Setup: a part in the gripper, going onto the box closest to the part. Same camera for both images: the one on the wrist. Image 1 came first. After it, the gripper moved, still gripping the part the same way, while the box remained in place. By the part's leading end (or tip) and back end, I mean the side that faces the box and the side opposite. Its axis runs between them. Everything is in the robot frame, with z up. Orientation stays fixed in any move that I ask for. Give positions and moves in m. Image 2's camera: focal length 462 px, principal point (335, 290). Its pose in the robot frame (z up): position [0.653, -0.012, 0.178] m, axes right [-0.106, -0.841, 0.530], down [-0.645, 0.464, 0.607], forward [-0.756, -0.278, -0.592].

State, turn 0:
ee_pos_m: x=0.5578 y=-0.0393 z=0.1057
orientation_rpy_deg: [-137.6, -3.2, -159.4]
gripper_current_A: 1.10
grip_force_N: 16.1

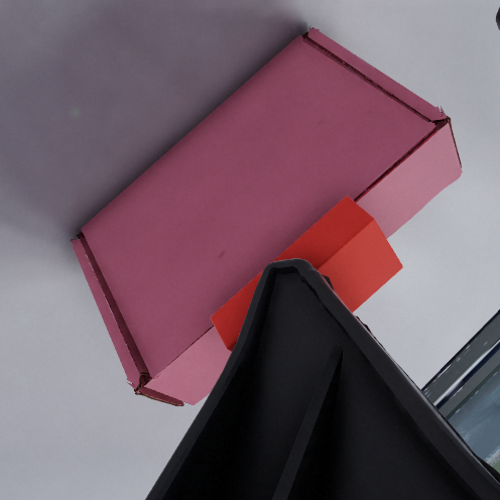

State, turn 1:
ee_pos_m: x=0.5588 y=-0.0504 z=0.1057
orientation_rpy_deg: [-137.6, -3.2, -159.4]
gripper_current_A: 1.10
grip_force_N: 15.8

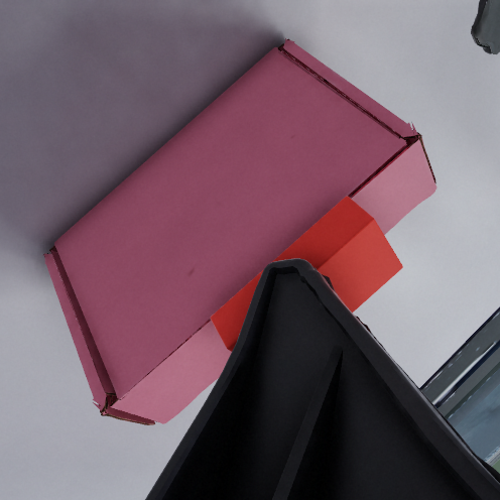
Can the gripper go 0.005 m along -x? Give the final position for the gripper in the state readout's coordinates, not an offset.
x=0.5538 y=-0.0504 z=0.1057
